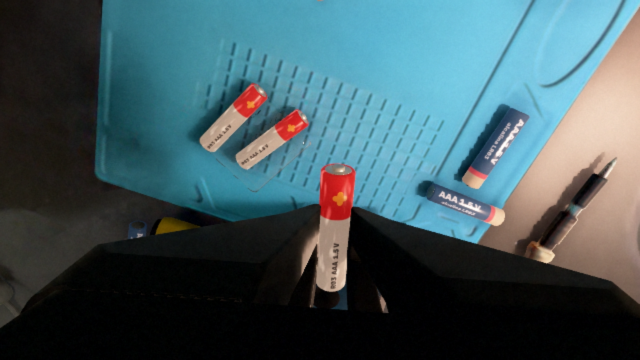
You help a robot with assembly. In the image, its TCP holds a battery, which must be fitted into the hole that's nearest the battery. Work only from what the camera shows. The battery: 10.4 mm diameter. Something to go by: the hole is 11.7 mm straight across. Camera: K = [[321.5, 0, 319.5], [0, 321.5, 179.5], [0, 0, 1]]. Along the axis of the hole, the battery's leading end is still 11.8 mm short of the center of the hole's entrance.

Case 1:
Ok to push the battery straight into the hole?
Not yet. Move the battery 2 mm to the left and 5 mm further from the camera. Then push it straight in.
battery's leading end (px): (330, 282)
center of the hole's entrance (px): (324, 297)
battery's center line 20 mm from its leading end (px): (333, 234)
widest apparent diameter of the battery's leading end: 30 px
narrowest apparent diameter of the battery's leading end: 21 px
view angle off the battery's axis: 48 degrees
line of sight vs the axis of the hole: 46 degrees
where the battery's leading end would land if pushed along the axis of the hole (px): (328, 307)
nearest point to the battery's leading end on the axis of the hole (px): (326, 272)
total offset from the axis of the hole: 5 mm
